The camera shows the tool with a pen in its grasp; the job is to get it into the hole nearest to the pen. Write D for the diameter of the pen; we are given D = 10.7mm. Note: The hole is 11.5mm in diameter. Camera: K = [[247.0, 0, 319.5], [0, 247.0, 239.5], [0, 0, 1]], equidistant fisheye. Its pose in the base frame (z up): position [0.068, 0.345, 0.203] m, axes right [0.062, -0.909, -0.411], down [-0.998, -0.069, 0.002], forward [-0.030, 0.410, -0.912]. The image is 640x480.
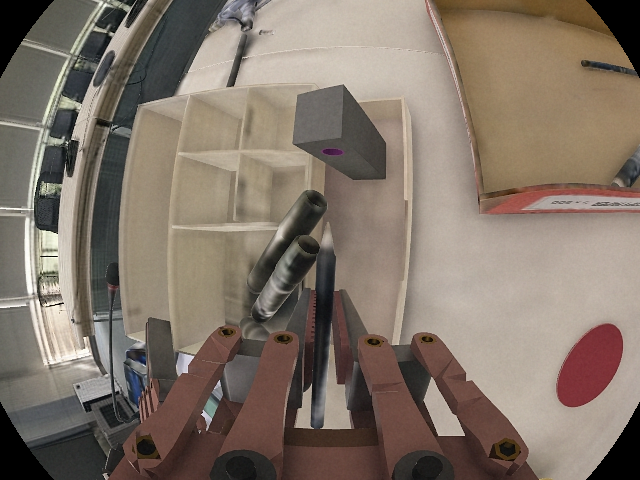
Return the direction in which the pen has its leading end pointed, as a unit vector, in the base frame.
[1.00, 0.00, 0.03]
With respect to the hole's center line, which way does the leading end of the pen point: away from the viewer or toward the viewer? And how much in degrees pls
toward, 1 degree
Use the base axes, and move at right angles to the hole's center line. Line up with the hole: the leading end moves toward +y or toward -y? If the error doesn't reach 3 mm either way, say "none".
none
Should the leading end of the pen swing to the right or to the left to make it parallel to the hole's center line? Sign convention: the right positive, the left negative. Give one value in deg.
1
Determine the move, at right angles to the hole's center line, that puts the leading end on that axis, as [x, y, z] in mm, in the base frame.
[0.0, 0.9, -2.7]
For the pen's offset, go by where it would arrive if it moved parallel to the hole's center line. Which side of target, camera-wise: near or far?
Near.
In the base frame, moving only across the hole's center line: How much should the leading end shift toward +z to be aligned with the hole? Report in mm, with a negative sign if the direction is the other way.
-3
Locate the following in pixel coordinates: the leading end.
(328, 221)
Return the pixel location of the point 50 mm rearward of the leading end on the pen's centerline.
(323, 310)
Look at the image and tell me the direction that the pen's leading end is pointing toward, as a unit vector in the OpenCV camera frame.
[0.05, -1.00, -0.06]
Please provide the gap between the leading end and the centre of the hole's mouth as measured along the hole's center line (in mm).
40 mm
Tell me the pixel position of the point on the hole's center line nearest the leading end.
(328, 222)
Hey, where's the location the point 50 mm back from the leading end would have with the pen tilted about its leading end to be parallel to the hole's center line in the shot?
(322, 311)
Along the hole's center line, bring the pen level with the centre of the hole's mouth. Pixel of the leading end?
(332, 150)
